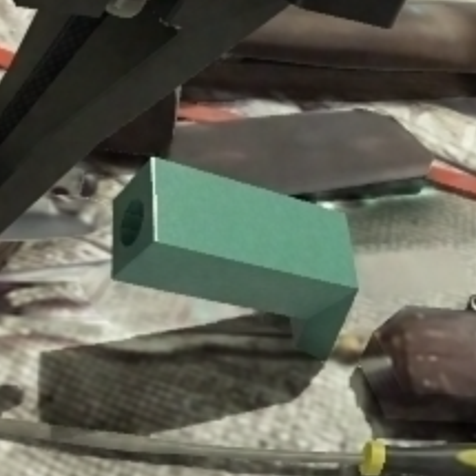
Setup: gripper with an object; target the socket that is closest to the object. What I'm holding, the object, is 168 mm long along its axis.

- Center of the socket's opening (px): (131, 222)
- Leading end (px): (109, 215)
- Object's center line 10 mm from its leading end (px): (67, 216)
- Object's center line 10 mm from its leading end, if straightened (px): (66, 205)
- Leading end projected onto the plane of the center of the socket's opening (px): (125, 219)

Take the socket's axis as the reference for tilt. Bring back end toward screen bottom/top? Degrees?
Toward screen top, 13°

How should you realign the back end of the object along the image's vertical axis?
Tilt it up

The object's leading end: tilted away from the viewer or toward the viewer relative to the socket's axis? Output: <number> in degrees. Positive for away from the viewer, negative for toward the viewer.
6

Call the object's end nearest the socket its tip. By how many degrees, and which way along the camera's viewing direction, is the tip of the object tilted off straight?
6° away from the camera

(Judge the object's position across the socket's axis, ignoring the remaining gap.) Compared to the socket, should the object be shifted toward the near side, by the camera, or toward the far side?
Toward the near side, 3.7 mm.

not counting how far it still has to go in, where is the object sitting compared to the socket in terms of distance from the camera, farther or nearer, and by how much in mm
farther, 3.7 mm
